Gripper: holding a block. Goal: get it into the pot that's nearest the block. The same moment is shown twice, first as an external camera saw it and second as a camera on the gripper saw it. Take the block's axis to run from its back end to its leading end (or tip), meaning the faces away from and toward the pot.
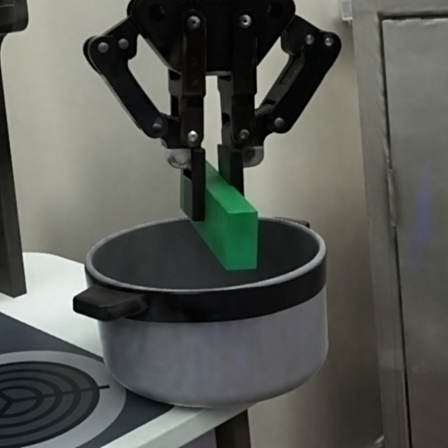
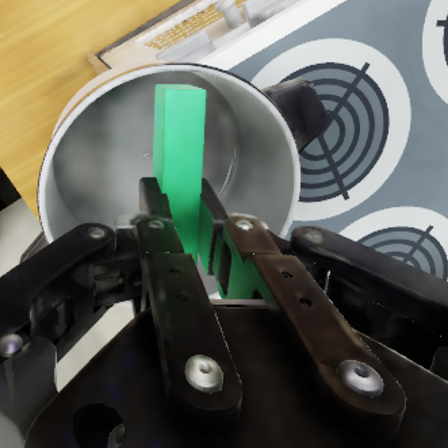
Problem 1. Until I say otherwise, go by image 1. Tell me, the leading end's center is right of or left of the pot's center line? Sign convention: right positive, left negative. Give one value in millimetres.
7
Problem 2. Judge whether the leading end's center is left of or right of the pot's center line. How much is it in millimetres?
Right, 7 mm
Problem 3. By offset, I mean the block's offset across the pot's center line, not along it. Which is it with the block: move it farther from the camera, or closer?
Move it farther from the camera, 8 mm.
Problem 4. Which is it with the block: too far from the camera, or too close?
Too close to the camera, 8 mm.
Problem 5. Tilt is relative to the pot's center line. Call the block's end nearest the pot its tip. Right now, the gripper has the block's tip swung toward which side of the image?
Left
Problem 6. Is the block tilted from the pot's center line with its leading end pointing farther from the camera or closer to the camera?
Farther
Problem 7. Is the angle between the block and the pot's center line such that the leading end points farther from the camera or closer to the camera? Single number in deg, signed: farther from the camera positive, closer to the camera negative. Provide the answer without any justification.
4
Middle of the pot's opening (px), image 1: (202, 247)
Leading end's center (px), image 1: (214, 235)
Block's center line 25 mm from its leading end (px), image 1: (214, 189)
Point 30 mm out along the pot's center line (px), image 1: (196, 192)
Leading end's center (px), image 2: (168, 186)
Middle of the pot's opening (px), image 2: (172, 197)
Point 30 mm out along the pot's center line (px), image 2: (193, 229)
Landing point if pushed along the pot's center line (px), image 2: (163, 179)
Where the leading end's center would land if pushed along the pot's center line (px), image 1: (216, 251)
